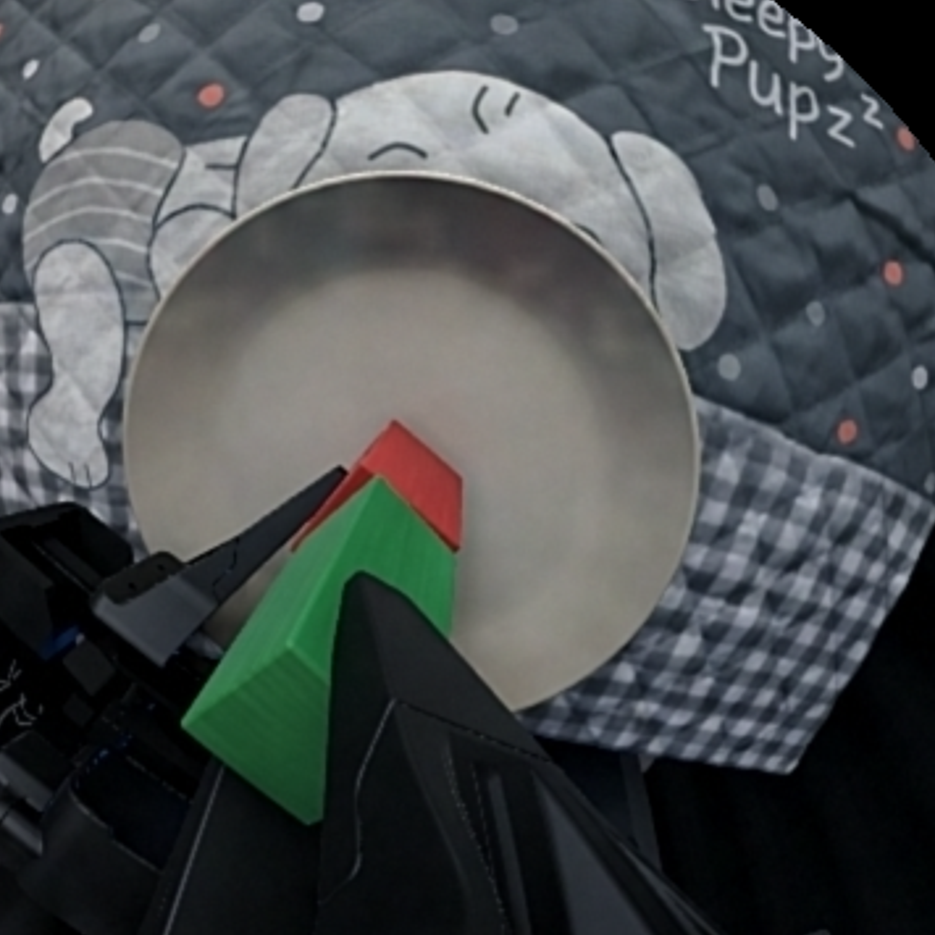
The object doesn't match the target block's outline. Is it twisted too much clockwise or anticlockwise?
clockwise
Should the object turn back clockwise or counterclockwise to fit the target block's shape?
counterclockwise
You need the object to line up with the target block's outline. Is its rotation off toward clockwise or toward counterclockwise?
It's off toward clockwise.
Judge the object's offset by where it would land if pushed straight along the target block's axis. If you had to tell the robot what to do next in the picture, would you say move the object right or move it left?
I'd say move it left.
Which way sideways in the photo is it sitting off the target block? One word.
right
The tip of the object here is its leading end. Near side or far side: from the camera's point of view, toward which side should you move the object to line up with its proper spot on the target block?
Far side
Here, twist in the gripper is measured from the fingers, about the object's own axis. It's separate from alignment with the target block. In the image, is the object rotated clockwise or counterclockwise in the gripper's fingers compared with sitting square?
clockwise
